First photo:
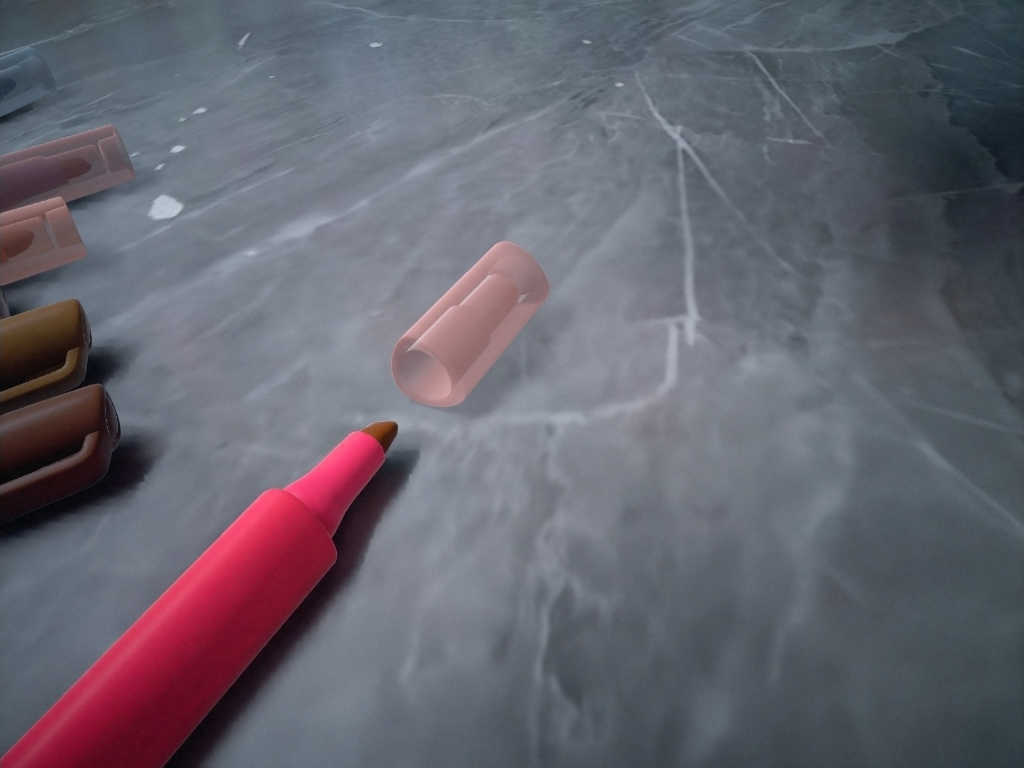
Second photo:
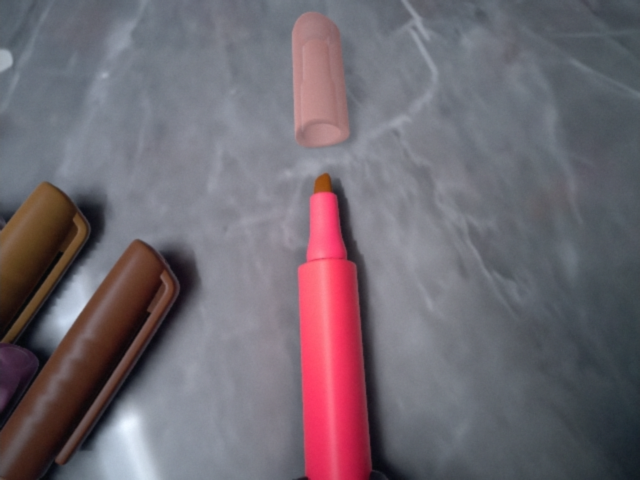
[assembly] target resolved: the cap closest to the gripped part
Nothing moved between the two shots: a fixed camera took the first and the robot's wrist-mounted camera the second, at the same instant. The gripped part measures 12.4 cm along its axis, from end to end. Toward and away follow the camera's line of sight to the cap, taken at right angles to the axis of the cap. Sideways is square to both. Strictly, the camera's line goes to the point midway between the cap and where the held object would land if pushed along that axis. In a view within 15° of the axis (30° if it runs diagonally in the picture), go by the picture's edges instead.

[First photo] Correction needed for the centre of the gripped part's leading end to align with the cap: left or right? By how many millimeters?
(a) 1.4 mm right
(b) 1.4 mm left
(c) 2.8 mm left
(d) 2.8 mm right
b

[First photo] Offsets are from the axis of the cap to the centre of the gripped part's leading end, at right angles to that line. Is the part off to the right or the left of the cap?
It's off to the right.

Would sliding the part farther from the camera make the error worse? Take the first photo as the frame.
Yes

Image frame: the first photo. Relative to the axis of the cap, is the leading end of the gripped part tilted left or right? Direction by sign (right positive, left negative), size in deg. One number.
1

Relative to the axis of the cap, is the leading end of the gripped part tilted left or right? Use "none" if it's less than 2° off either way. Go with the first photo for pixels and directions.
none

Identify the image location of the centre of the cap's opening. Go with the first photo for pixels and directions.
(424, 375)

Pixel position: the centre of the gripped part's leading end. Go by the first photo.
(393, 422)

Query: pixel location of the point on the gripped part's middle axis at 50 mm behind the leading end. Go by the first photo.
(189, 646)

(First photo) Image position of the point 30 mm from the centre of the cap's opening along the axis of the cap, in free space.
(323, 487)

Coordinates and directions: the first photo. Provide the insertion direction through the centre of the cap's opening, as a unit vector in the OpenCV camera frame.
[0.47, -0.59, 0.66]

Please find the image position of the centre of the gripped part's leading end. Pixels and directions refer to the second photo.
(323, 172)

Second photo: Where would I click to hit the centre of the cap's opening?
(320, 134)

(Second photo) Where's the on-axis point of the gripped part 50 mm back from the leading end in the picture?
(334, 358)

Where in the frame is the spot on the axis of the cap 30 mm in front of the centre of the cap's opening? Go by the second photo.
(327, 236)

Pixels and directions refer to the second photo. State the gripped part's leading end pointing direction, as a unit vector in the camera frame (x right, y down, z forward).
[-0.05, -0.96, 0.27]

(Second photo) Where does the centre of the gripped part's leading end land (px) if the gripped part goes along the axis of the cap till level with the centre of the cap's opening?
(321, 138)

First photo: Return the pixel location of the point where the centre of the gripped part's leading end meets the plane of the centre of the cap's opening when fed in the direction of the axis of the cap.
(426, 385)
